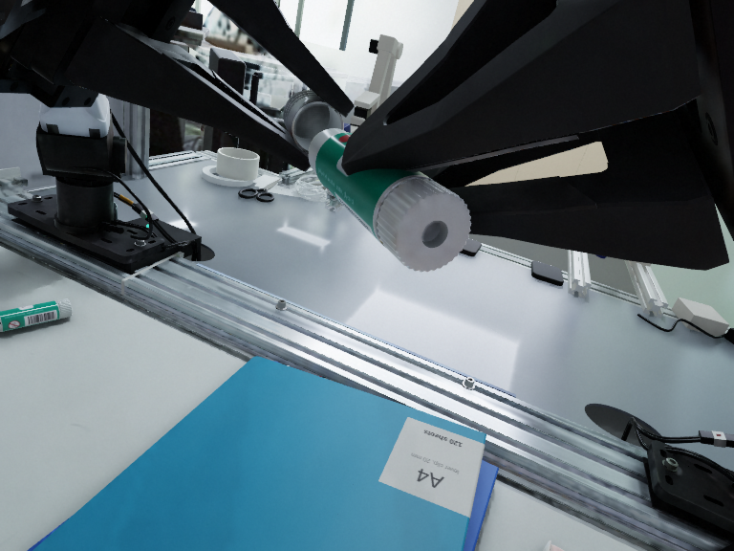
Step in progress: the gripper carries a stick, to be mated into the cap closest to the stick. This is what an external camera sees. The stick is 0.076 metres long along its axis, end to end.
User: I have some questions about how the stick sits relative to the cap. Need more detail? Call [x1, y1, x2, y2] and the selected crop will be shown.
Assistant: [240, 80, 440, 280]
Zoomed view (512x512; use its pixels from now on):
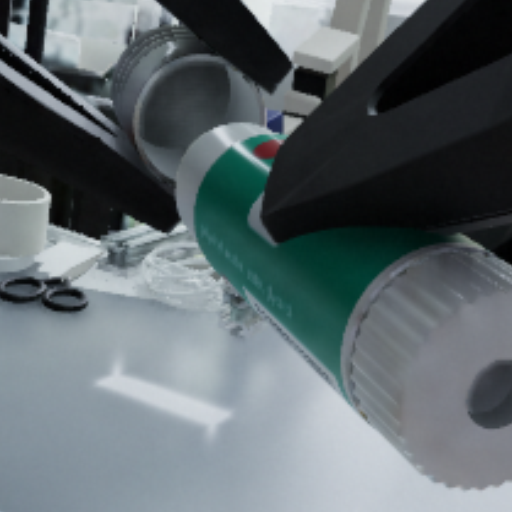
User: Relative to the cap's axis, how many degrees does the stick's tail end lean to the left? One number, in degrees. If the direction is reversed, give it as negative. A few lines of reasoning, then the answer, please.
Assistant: Leading end at (229, 182)
50 mm back along its center line: (378, 299)
If it were straight, that would be at (343, 331)
The difference has a component of 35.8 px to the right
At about 9.36 px/mm, that's 35.8 / 9.36 = 3.8 mm
Its tail end leans asin(3.8 / 50) = 4° that way, so its leading end points to the left
=> -4
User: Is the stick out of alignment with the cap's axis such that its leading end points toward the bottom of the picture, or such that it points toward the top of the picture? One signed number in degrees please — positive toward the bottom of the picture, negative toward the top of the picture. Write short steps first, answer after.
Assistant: Leading end at (229, 182)
50 mm back along its center line: (378, 299)
If it were straight, that would be at (343, 331)
The difference has a component of 26.7 px toward the top of the picture
At about 9.06 px/mm, that's 26.7 / 9.06 = 2.9 mm
Its tail end leans asin(2.9 / 50) = 3° that way, so its leading end points toward the bottom of the picture
=> 3
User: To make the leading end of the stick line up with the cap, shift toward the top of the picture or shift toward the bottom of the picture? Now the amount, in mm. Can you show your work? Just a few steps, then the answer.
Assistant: Leading end at (229, 182), cap at (200, 124)
Gap along the axis ≈ 14.8 mm
Pushed straight in, it lands at (205, 151)
Its miss has a component of 28.0 px toward the bottom of the picture
Scale that way ≈ 6.97 px/mm
Offset = 28.0 / 6.97 = 4.0 mm
=> up, 4.0 mm
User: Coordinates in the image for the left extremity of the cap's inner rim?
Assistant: (138, 129)
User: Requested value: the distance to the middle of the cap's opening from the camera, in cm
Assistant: 18.3 cm
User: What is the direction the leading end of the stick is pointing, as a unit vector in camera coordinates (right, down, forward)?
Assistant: [-0.37, -0.45, 0.81]
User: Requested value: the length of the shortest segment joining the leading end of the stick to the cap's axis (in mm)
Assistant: 4.1 mm
